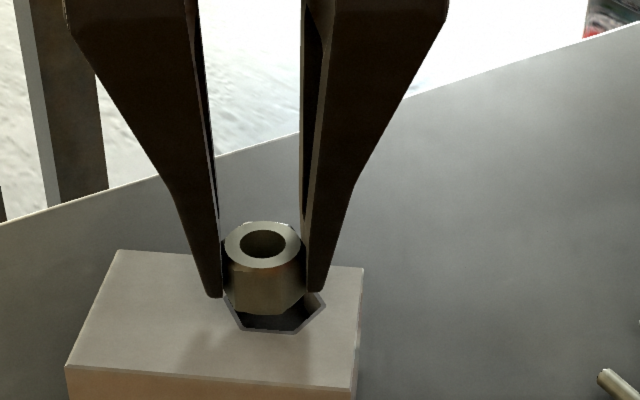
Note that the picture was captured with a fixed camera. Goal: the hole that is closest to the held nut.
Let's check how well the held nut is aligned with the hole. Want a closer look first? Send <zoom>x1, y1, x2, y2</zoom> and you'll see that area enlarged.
<zoom>180, 200, 380, 400</zoom>
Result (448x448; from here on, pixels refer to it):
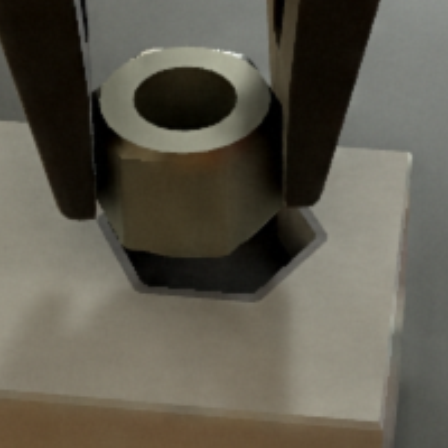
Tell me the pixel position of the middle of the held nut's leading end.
(188, 201)
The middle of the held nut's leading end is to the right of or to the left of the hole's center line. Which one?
Left
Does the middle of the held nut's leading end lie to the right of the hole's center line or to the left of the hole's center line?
Left
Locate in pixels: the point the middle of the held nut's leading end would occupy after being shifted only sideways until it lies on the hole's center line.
(211, 193)
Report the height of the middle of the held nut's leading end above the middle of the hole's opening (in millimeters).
4.6 mm
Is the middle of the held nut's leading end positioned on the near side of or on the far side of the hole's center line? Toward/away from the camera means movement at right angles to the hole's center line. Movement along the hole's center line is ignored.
Near side
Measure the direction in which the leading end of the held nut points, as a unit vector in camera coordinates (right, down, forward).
[-0.01, 0.81, 0.58]
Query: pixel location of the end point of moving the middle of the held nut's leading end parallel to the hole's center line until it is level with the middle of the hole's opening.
(189, 236)
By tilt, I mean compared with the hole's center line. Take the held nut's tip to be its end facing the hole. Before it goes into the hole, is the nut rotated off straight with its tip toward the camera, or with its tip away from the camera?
It's rotated with its tip away from the camera.
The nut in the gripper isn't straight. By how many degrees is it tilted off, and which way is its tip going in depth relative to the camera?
2°, tip away from the camera
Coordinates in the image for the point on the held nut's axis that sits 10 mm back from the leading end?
(186, 124)
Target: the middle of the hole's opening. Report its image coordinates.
(211, 228)
